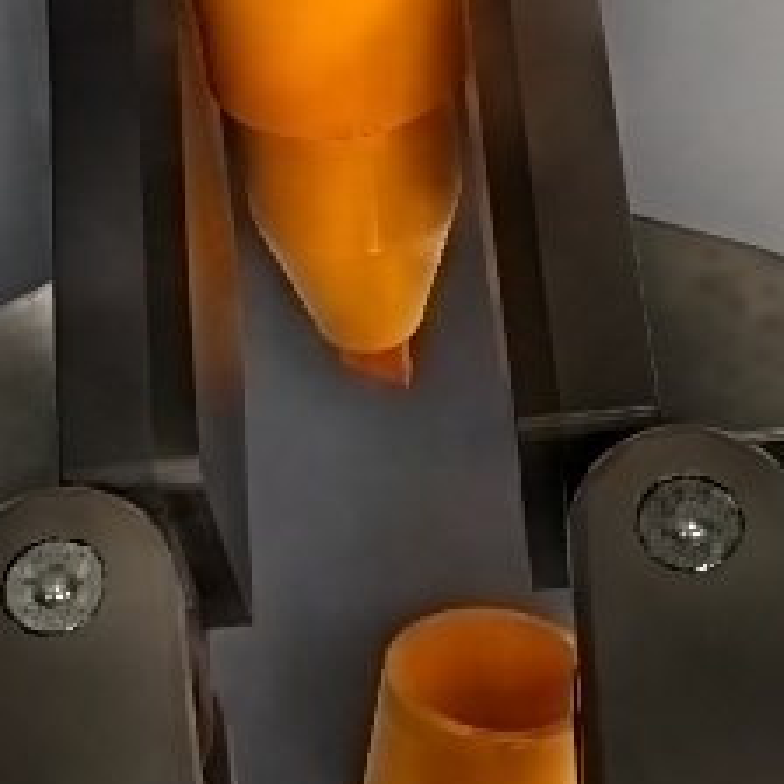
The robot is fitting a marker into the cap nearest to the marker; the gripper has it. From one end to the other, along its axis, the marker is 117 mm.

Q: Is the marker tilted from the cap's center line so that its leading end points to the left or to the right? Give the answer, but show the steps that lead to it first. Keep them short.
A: Leading end at [385, 377]
20 mm back along its center line: [357, 142]
If it were straight, that would be at [410, 114]
The difference has a component of 47.6 px to the left
At about 15.33 px/mm, that's 47.6 / 15.33 = 3.1 mm
Its rear end leans asin(3.1 / 20) = 9° that way, so its leading end points to the right
Answer: right
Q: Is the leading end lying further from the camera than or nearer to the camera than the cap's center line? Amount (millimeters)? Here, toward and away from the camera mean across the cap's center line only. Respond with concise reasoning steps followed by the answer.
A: Leading end at [385, 377], cap at [495, 671]
Gap along the axis ≈ 19.5 mm
Pushed straight in, it lands at [363, 605]
Its miss has a component of 50.1 px further from the camera
Scale that way ≈ 8.1 px/mm
Offset = 50.1 / 8.1 = 6.2 mm
Answer: further, 6.2 mm
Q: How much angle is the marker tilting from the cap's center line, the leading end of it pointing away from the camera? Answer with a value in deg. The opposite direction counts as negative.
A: 11
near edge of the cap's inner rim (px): [491, 730]
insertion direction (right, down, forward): [-0.08, 0.86, 0.50]
